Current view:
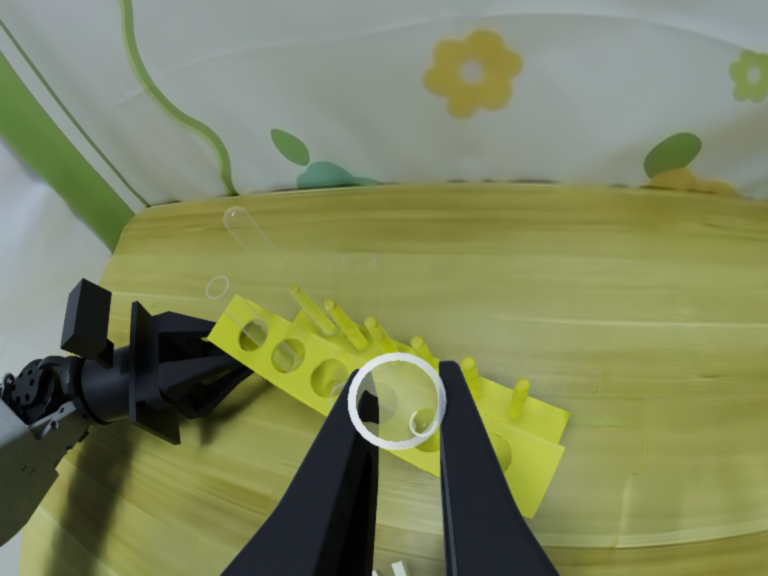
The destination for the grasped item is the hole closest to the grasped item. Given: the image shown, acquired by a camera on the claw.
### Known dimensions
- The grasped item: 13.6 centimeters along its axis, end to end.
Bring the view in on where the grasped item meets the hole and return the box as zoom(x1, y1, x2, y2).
zoom(360, 370, 460, 470)
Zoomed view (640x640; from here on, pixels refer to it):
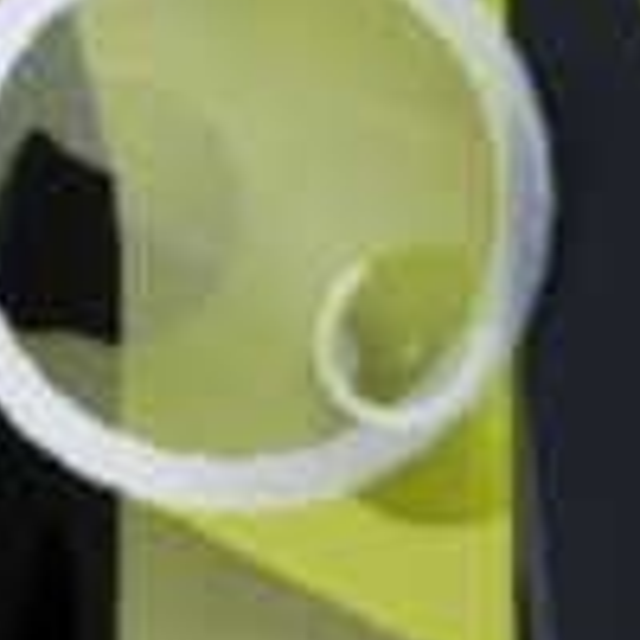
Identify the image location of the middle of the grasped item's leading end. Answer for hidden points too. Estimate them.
[409, 334]
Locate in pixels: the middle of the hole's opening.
[449, 383]
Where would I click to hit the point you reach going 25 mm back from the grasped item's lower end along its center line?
[397, 326]
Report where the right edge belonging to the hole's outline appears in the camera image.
[597, 371]
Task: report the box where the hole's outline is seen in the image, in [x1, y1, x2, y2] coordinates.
[305, 242, 595, 526]
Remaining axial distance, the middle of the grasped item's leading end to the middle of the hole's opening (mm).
Can't tell exactly when looking along the axis: about 0 to 14 mm. A look from the side would settle it.
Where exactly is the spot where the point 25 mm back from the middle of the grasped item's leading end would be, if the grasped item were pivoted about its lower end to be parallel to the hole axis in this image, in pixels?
[350, 262]
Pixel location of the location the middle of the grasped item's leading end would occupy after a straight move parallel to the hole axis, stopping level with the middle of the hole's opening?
[428, 359]
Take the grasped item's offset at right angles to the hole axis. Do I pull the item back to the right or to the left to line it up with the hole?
right
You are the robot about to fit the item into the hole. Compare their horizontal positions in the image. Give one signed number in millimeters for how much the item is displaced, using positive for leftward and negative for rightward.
+2 mm
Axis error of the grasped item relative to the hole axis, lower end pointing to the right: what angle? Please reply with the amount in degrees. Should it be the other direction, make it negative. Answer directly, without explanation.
-7
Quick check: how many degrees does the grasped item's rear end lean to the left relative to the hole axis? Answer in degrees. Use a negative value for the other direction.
-7
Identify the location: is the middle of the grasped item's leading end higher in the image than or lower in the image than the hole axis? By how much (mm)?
2 mm higher
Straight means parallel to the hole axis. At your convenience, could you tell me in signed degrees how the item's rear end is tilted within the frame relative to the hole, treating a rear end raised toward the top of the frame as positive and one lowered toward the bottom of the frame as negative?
-10°
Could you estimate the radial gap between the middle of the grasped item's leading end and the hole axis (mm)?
3
